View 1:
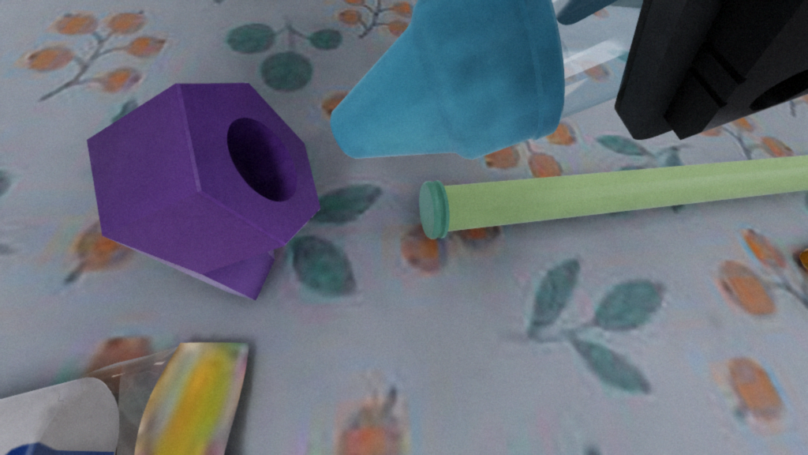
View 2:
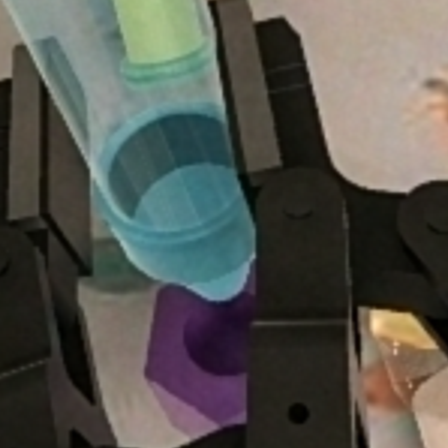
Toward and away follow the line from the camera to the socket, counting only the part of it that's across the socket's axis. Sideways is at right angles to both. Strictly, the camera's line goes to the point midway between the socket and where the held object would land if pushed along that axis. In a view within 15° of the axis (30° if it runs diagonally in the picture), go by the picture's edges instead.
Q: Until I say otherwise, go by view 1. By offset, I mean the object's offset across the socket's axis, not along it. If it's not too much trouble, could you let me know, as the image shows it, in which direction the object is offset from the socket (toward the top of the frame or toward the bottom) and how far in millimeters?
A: Toward the bottom of the frame, 2.1 mm
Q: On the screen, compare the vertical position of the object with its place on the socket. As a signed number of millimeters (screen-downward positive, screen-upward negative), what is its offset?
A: +2.1 mm
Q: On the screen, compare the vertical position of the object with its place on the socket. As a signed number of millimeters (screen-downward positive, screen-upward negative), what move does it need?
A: -2.1 mm
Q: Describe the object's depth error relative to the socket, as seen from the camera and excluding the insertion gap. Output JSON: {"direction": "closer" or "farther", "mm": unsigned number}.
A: {"direction": "closer", "mm": 1.5}
